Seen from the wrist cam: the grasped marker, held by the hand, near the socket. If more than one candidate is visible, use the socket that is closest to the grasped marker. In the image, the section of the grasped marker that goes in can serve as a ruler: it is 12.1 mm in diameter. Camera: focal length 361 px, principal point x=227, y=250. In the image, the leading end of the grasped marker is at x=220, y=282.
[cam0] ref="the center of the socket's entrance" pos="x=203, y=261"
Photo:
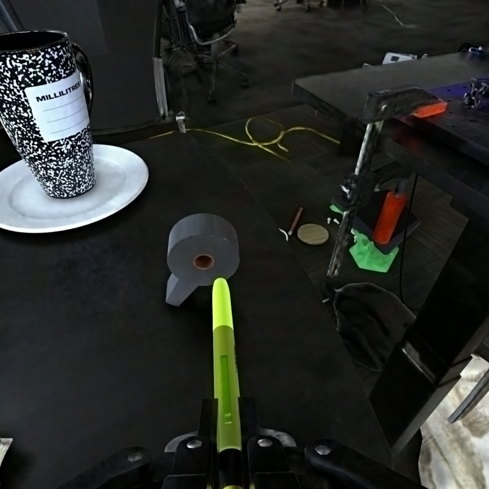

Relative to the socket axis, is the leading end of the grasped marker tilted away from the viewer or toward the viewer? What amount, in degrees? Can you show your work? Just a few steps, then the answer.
Leading end at x=220, y=282
50 mm back along its center line: x=223, y=331
If it were straight, that would be at x=223, y=342
The difference has a component of 9.1 px toward the viewer
At about 0.96 px/mm, that's 9.1 / 0.96 = 9.5 mm
Its back end leans asin(9.5 / 50) = 11° that way, so its leading end points away from the viewer
=> away, 11°

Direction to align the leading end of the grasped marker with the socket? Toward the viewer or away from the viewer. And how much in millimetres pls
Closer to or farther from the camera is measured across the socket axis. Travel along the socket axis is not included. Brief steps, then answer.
Leading end at x=220, y=282, socket at x=203, y=261
Gap along the axis ≈ 17.8 mm
Pushed straight in, it lands at x=219, y=264
Its miss has a component of 3.7 px away from the viewer
Scale that way ≈ 0.96 px/mm
Offset = 3.7 / 0.96 = 3.9 mm
=> toward, 3.9 mm

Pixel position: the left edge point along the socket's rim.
x=194, y=262

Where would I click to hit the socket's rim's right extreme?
x=212, y=261

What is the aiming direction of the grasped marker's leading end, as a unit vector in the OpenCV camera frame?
[-0.05, -0.52, 0.85]

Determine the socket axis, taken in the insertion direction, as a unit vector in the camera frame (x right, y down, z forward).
[-0.06, -0.67, 0.74]
